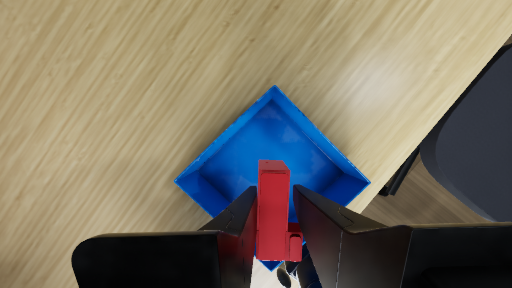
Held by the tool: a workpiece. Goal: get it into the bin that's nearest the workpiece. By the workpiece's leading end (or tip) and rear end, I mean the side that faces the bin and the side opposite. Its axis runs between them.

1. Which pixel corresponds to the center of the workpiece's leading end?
(269, 195)

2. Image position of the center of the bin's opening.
(272, 181)

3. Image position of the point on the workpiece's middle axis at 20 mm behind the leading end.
(271, 208)

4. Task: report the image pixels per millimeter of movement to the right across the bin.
1.3

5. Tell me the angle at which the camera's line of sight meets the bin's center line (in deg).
17

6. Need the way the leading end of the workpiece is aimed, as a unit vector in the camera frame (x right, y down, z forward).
[0.01, -0.09, 1.00]

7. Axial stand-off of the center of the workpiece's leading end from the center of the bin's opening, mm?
Can't tell exactly at this size: roughly 13 to 28 mm. A closer look would help.

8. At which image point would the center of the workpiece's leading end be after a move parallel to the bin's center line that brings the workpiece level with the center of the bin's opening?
(267, 185)

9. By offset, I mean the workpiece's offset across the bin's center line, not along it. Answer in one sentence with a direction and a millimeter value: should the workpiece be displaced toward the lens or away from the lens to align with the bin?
It should be displaced 2.2 mm toward the lens.

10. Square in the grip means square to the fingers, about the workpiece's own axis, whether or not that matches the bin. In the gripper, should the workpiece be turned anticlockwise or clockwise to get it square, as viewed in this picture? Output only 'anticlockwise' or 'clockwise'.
anticlockwise

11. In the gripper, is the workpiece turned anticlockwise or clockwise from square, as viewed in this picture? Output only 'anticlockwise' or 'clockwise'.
clockwise

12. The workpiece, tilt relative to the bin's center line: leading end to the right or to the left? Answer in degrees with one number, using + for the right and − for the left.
1

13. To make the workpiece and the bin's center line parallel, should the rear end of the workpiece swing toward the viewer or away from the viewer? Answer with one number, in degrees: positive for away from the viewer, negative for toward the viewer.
-1
